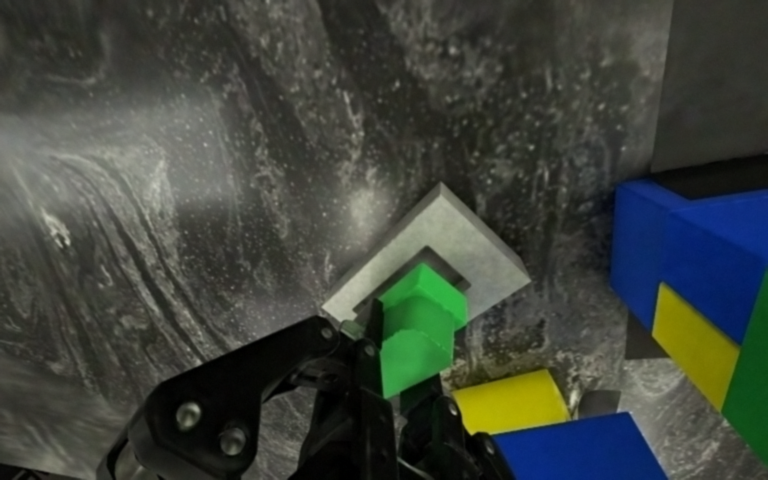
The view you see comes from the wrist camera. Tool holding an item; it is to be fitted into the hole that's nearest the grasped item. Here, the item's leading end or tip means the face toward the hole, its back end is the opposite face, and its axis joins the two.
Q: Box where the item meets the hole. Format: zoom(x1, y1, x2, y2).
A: zoom(330, 200, 530, 400)
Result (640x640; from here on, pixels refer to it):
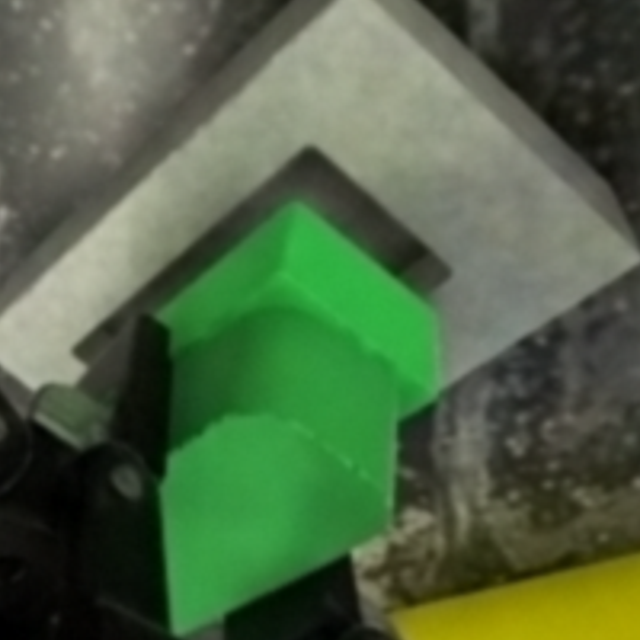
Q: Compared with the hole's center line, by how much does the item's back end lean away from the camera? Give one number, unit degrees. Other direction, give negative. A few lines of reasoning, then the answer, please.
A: Leading end at x=242, y=349
30 mm back along its center line: x=208, y=490
If it were straight, that would be at x=219, y=480
The difference has a component of 13.0 px farther from the camera
At about 4.76 px/mm, that's 13.0 / 4.76 = 2.7 mm
Its back end leans asin(2.7 / 30) = 5° that way, so its leading end points closer to the camera
Answer: +5
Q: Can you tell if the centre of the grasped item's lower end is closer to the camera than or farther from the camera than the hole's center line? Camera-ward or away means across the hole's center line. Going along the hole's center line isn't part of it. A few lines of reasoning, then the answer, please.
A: Leading end at x=242, y=349, hole at x=248, y=315
Gap along the axis ≈ 6.9 mm
Pushed straight in, it lands at x=246, y=324
Its miss has a component of 9.6 px farther from the camera
Scale that way ≈ 4.35 px/mm
Offset = 9.6 / 4.35 = 2.2 mm
Answer: farther
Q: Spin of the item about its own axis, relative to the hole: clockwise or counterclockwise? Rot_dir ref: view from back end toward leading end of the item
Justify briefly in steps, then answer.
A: Across its leading end, its midline runs from x=174, y=297 to x=308, y=399
Matched to the hole, that would run from x=177, y=295 to x=306, y=400
So it's rolled about 2° counterclockwise
Answer: counterclockwise
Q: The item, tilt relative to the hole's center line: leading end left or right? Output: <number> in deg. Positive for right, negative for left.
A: +3
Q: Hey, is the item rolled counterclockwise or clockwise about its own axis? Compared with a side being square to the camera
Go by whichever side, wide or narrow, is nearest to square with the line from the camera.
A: clockwise
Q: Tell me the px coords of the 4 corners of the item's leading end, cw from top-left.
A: x=77, y=378, x=295, y=196, x=440, y=313, x=201, y=469
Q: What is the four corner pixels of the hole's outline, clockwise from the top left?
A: x=67, y=351, x=310, y=141, x=457, y=273, x=199, y=455
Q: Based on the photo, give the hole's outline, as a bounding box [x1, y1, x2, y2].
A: [67, 141, 457, 455]
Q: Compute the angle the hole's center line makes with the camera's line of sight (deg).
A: 38
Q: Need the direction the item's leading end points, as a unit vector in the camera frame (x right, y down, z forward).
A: [0.24, -0.51, 0.83]
